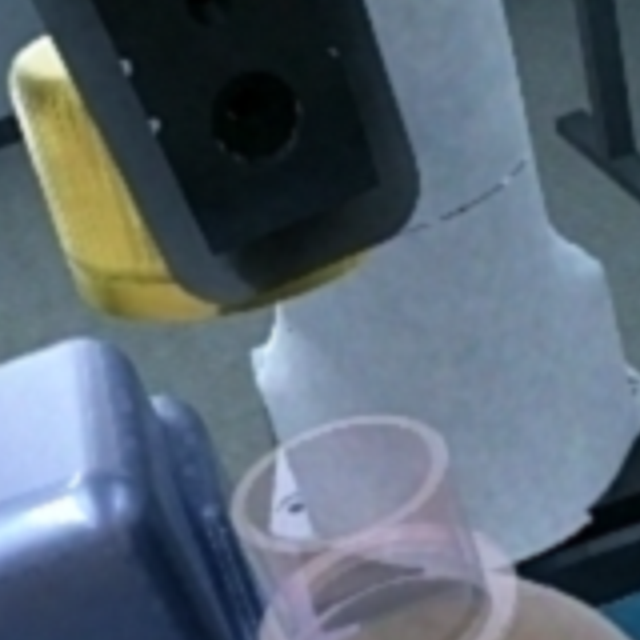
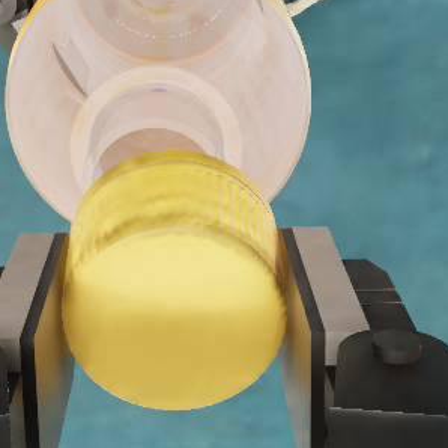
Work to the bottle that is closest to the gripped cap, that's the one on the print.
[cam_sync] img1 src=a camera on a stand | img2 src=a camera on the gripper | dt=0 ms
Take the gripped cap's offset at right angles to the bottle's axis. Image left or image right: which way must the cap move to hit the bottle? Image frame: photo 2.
Image left

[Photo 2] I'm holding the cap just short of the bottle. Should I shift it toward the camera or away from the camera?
I should shift it away from the camera.

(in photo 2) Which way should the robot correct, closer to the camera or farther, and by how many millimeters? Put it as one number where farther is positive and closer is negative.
+1.9 mm

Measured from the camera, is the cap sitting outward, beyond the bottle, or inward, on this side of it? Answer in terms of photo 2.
Inward

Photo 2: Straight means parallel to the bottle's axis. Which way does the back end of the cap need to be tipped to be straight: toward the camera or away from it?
The back end needs to be tipped toward the camera.

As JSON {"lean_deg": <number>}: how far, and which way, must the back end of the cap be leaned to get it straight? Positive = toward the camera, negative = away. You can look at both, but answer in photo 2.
{"lean_deg": 6}
